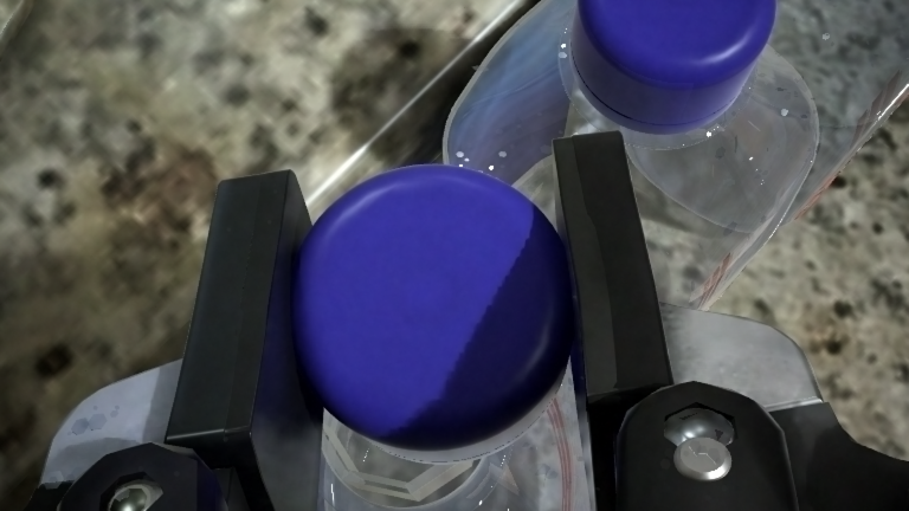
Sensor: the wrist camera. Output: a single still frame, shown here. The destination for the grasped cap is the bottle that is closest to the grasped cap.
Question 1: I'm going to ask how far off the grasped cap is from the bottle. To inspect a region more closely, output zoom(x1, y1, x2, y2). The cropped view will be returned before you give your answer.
zoom(320, 81, 750, 511)
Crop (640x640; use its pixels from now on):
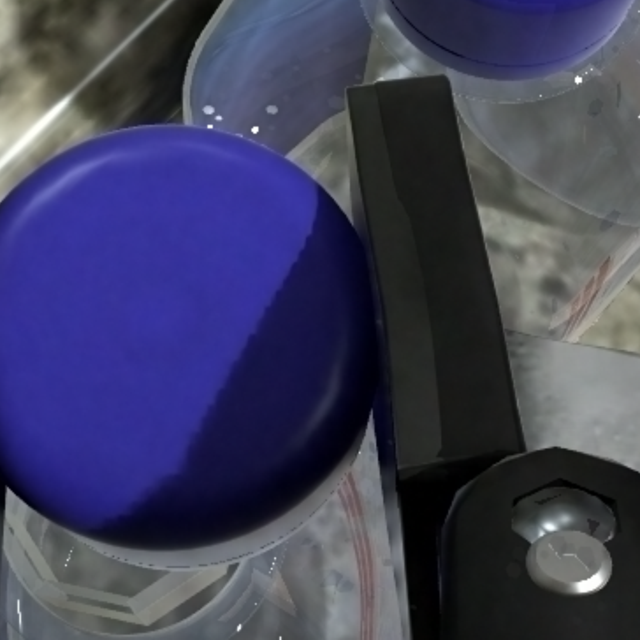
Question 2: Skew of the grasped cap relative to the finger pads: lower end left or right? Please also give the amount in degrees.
left, 1 degree
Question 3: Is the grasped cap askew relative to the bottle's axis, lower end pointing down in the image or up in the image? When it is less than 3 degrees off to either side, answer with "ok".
ok
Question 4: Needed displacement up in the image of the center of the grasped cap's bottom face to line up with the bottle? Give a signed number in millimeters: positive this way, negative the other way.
-4.7
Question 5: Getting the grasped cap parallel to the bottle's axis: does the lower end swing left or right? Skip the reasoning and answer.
left
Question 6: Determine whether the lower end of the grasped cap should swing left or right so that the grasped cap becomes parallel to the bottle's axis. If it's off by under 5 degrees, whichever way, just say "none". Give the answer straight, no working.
none
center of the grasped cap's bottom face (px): x=182, y=379
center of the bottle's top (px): x=112, y=479
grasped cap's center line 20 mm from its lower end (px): x=160, y=320
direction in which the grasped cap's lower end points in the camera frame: [0.06, 0.27, 0.96]
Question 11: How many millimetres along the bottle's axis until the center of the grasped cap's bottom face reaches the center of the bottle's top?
Can't tell exactly when looking along the axis: about 17 to 32 mm. A side view would settle it.
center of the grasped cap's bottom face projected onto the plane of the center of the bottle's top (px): x=192, y=426
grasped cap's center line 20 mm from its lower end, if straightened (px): x=169, y=316
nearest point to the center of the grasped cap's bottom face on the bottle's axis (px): x=89, y=440
